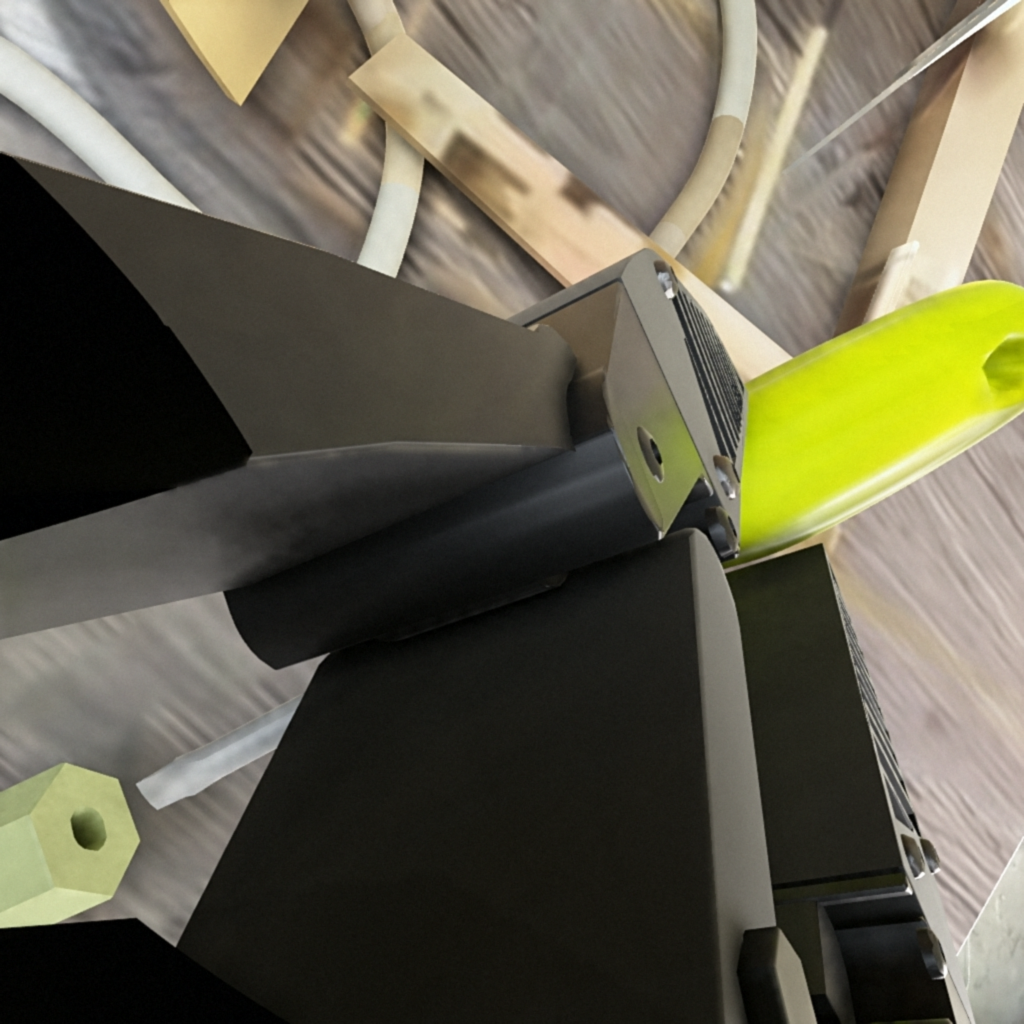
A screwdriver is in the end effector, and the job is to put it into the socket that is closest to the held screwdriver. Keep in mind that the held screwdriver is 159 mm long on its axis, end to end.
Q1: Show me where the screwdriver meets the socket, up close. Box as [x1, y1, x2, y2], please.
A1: [20, 670, 280, 930]
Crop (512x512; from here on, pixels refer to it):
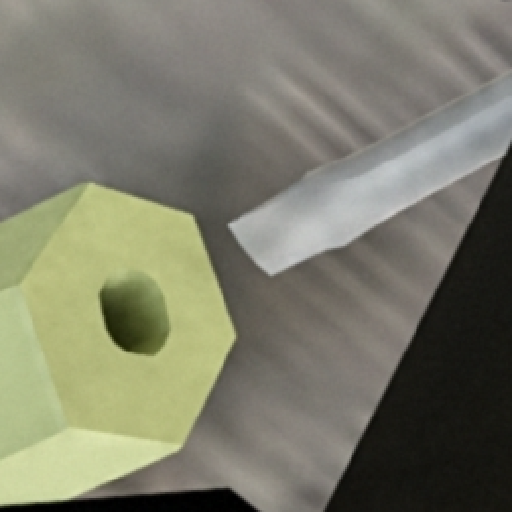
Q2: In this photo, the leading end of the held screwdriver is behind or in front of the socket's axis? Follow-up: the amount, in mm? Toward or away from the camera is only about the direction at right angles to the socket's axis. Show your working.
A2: Leading end at x=249, y=250, socket at x=135, y=312
Gap along the axis ≈ 8.3 mm
Pushed straight in, it lands at x=163, y=289
Its miss has a component of 33.4 px away from the viewer
Scale that way ≈ 9.73 px/mm
Offset = 33.4 / 9.73 = 3.4 mm
=> behind, 3.4 mm
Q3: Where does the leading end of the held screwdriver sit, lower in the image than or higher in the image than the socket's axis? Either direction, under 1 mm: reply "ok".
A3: ok
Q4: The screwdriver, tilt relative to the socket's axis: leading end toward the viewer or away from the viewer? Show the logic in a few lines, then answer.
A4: Leading end at x=249, y=250
10 mm back along its center line: x=359, y=191
If it were straight, that would be at x=354, y=201
The difference has a component of 9.5 px away from the viewer
At about 7.83 px/mm, that's 9.5 / 7.83 = 1.2 mm
Its back end leans asin(1.2 / 10) = 7° that way, so its leading end points toward the viewer
=> toward
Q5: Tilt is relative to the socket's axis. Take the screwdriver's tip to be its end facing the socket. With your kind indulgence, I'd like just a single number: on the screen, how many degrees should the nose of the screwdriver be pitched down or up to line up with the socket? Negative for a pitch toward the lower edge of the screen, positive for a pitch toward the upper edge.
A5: +3°
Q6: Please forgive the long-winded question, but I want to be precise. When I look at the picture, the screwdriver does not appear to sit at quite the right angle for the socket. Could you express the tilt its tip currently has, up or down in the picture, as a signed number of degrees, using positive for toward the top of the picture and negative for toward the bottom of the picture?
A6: -3°
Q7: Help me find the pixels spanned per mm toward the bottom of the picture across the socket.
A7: 12.9
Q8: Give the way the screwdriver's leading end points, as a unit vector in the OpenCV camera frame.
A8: [-0.88, 0.47, -0.01]
